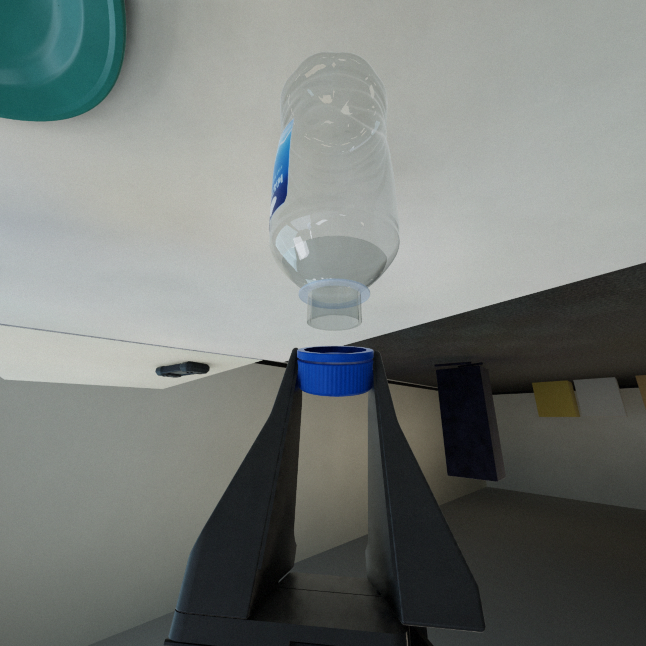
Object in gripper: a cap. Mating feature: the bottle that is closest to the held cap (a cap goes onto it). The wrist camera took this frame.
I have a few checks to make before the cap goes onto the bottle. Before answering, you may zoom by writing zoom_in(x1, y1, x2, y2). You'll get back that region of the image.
zoom_in(260, 270, 400, 410)
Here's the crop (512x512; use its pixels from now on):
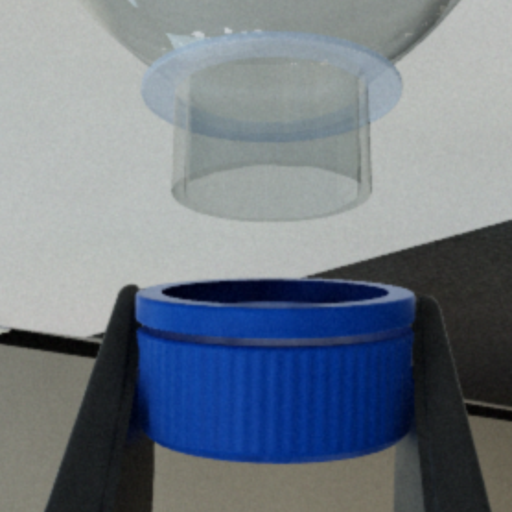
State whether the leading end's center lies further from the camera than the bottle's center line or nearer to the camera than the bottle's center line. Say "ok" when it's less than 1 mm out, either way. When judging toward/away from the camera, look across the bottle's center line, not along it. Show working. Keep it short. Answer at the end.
Leading end at (274, 290), bottle at (271, 193)
Gap along the axis ≈ 13.6 mm
Pushed straight on, it lands at (273, 172)
Its miss has a component of 21.4 px nearer to the camera
Scale that way ≈ 2.76 px/mm
Offset = 21.4 / 2.76 = 7.8 mm
Answer: nearer
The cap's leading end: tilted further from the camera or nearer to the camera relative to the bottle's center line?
nearer
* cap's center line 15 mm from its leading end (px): (274, 428)
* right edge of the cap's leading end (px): (414, 291)
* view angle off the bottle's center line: 72 degrees
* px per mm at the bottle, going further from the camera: 2.6
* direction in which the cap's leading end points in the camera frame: [0.00, -1.00, -0.02]
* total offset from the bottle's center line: 7.8 mm
